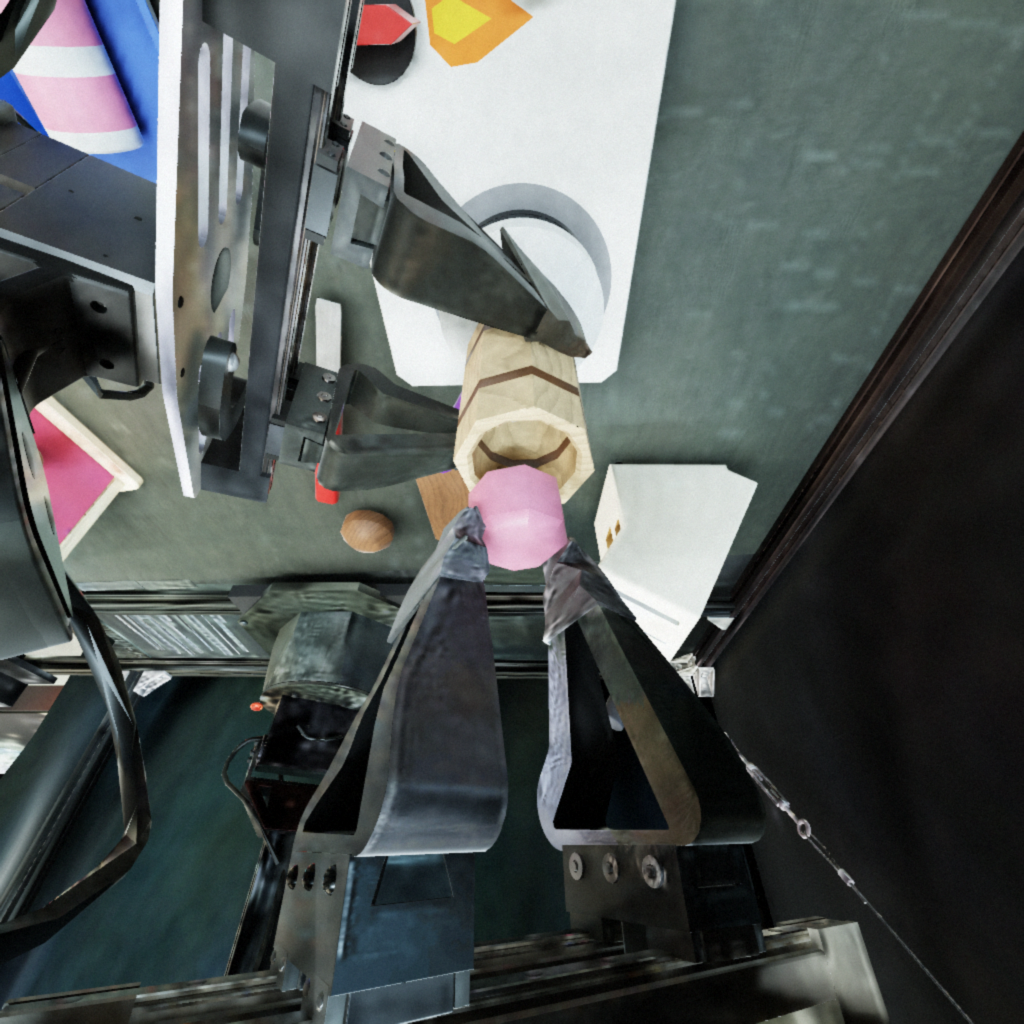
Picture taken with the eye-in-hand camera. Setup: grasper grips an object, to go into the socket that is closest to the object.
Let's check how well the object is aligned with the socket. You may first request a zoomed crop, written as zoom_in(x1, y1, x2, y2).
zoom_in(420, 400, 630, 610)
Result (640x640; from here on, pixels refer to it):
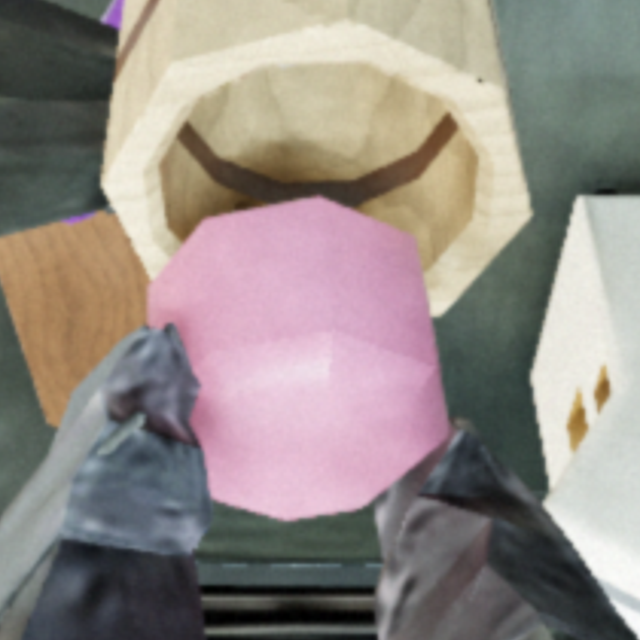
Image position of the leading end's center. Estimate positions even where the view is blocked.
(289, 263)
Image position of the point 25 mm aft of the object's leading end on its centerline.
(305, 466)
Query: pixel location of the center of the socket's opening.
(320, 199)
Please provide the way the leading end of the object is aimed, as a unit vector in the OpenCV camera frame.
[-0.06, -0.79, 0.62]
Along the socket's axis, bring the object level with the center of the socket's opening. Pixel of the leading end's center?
(289, 224)
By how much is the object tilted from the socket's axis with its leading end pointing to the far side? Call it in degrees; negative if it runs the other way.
-4
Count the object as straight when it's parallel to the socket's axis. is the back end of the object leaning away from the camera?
yes
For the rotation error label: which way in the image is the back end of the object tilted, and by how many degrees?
Right, 3°
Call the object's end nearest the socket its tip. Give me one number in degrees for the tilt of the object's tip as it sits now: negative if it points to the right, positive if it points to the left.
+3°
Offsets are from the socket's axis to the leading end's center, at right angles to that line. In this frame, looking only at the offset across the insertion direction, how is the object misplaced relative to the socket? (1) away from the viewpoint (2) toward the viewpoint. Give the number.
1
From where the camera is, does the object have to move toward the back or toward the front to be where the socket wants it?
front
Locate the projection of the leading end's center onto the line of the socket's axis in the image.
(321, 239)
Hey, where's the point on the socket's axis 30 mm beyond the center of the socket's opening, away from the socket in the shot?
(325, 425)
